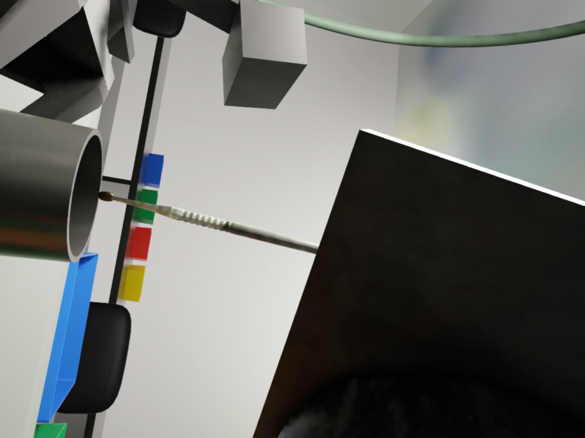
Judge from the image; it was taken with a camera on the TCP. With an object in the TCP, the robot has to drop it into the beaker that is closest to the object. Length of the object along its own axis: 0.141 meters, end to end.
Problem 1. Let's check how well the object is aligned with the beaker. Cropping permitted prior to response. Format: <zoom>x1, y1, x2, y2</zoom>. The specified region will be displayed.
<zoom>0, 30, 250, 280</zoom>
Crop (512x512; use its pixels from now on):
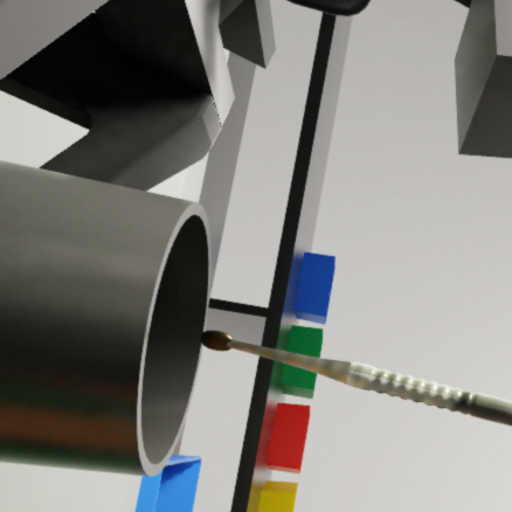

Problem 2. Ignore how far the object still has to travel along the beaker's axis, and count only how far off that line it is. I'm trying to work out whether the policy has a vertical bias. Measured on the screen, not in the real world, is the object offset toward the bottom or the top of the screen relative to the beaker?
Top

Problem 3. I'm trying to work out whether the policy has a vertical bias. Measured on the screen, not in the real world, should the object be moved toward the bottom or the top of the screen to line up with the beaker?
Bottom

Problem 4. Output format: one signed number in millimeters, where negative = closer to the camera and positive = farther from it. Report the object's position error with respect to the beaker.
-4.0

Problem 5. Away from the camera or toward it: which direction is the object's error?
Toward the camera.

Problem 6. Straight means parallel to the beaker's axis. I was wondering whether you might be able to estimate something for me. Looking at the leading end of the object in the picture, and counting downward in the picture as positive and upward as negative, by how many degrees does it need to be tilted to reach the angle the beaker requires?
+5°

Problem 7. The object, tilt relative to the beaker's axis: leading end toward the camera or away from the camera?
away

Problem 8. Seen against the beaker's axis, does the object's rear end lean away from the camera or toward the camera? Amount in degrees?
10° toward
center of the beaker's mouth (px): [178, 339]
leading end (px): [201, 337]
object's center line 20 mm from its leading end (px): [323, 367]
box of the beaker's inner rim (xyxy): [140, 215, 208, 464]
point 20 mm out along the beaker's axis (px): [304, 359]
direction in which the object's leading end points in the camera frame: [-0.96, -0.25, -0.12]

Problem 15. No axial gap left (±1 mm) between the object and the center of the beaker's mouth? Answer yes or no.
no
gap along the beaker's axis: 4.0 mm
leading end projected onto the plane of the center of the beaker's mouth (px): [174, 332]
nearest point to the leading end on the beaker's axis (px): [204, 343]
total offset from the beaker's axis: 4.1 mm
